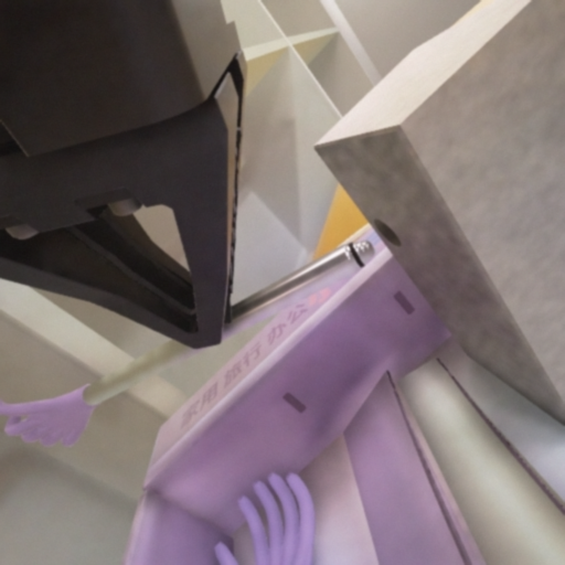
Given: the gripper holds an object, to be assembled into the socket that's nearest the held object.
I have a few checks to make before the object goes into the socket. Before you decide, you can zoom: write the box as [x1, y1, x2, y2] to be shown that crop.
[280, 200, 420, 340]
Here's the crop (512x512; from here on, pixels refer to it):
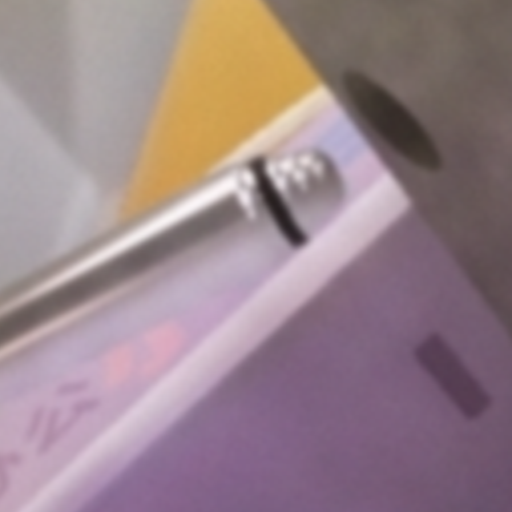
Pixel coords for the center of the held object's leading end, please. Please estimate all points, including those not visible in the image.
(336, 170)
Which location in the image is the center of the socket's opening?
(390, 121)
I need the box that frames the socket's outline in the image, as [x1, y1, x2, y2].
[341, 71, 441, 171]
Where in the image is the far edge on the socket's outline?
(377, 133)
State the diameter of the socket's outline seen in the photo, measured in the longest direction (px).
138 px
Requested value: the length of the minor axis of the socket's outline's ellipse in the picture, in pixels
38 px
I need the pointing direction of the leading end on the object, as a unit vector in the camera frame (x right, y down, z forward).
[0.82, -0.45, -0.35]
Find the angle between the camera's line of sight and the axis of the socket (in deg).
75 degrees
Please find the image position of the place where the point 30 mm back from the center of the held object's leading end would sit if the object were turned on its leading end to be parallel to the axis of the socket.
(69, 413)
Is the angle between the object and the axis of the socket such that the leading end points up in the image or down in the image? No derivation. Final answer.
down
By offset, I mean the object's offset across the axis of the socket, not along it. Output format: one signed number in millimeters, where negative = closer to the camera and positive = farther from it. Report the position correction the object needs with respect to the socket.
-2
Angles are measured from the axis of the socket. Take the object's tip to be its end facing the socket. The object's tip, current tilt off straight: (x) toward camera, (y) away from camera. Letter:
x
